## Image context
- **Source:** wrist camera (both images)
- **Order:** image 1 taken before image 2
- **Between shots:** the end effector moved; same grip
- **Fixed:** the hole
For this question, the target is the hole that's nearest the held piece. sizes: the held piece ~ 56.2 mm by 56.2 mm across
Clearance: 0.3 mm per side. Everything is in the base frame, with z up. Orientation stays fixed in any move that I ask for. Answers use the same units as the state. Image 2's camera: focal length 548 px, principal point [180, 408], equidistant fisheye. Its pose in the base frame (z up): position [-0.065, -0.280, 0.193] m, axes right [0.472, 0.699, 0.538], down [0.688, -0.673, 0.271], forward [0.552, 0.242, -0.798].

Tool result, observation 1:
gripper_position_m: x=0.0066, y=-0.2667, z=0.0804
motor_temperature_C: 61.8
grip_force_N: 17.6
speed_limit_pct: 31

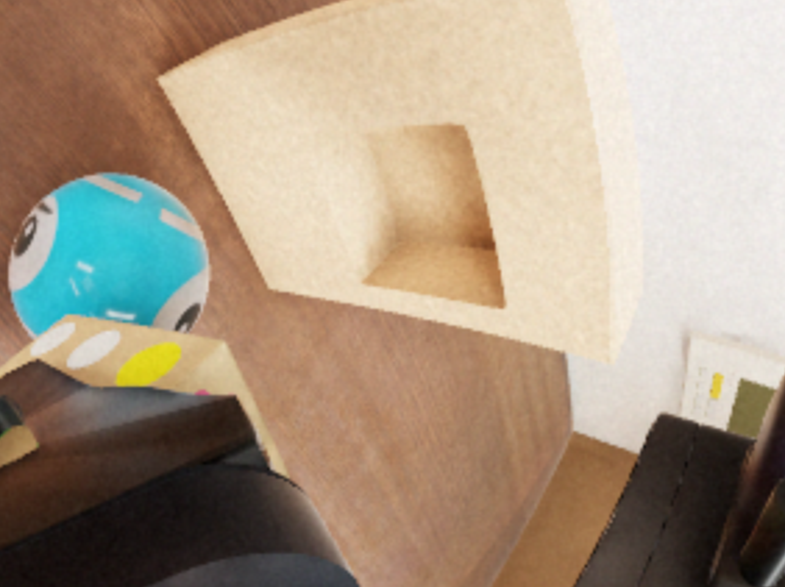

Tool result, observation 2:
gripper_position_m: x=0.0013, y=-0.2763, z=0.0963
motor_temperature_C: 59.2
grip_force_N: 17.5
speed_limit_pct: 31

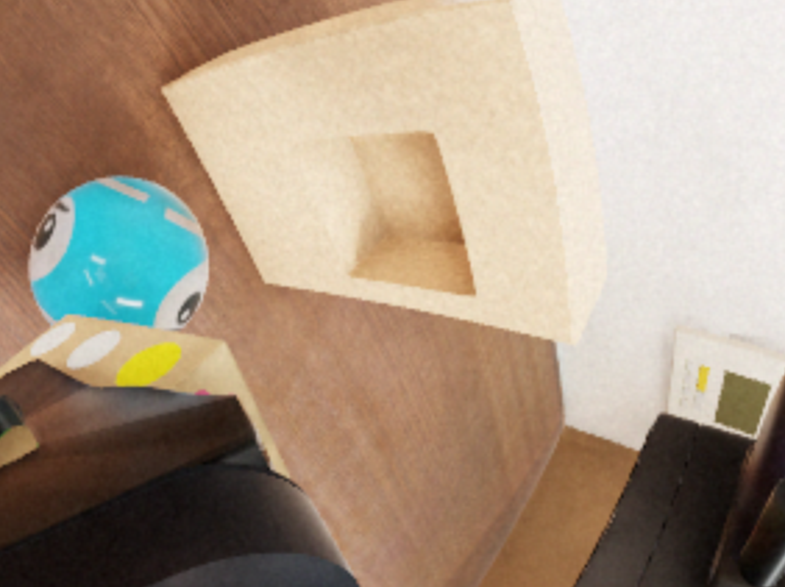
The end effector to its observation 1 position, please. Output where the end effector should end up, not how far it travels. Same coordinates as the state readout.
x=0.0066, y=-0.2667, z=0.0804
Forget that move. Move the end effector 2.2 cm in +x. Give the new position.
x=0.0233, y=-0.2763, z=0.0963
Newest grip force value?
17.5 N
